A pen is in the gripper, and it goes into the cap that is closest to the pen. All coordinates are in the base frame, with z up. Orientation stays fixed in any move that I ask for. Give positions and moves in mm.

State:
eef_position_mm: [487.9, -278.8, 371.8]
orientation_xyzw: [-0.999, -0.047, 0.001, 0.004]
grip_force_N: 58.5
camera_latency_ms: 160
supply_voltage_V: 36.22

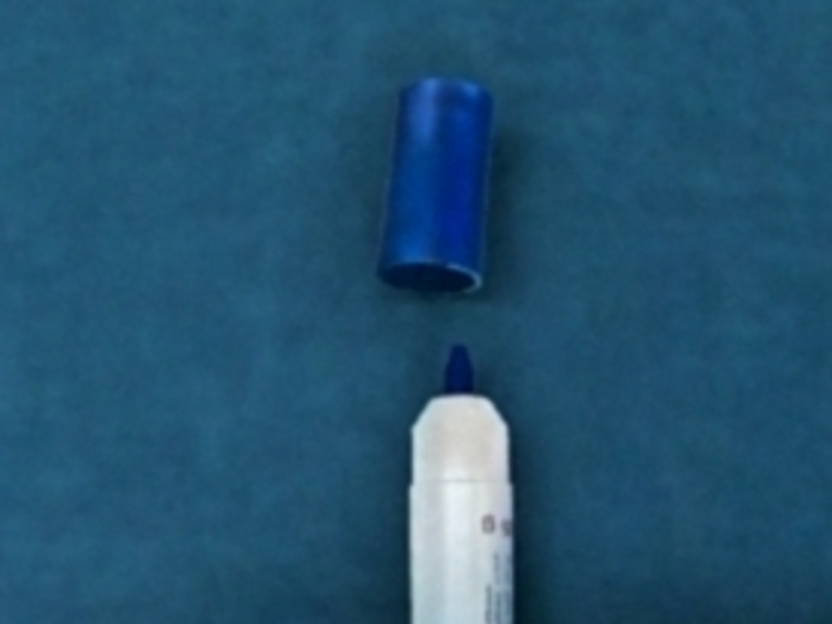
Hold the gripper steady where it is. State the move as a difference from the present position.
[0.0, 0.0, 0.0]
